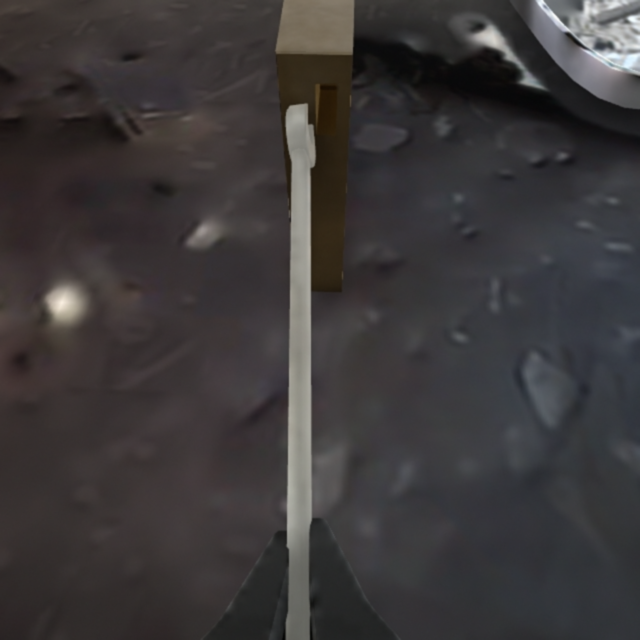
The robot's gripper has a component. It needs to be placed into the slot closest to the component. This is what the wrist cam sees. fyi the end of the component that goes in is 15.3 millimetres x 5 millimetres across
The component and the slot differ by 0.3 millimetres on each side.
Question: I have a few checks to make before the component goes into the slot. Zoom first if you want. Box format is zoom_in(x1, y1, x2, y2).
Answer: zoom_in(130, 10, 440, 320)
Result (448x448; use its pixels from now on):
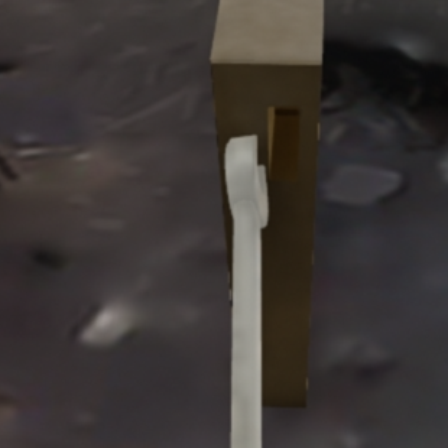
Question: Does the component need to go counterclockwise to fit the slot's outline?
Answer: No
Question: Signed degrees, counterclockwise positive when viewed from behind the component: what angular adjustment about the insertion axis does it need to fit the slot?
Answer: -9
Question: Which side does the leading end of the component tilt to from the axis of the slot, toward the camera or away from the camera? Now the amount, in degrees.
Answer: Toward, 10 degrees
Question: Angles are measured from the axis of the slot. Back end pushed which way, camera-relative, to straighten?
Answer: Toward the camera.
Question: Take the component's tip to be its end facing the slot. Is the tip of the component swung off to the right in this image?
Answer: No.
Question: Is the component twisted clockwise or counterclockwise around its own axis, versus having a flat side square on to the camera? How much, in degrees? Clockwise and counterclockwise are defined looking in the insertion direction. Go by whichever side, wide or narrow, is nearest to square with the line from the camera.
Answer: Counterclockwise, 12 degrees
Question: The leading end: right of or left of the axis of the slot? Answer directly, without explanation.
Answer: Left
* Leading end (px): (247, 152)
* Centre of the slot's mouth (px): (283, 145)
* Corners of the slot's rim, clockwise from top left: (267, 106), (299, 107), (297, 181), (269, 180)
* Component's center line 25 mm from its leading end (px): (247, 265)
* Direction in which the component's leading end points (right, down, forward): [-0.01, -0.93, 0.37]
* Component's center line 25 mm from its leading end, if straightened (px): (237, 247)
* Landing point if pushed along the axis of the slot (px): (248, 141)
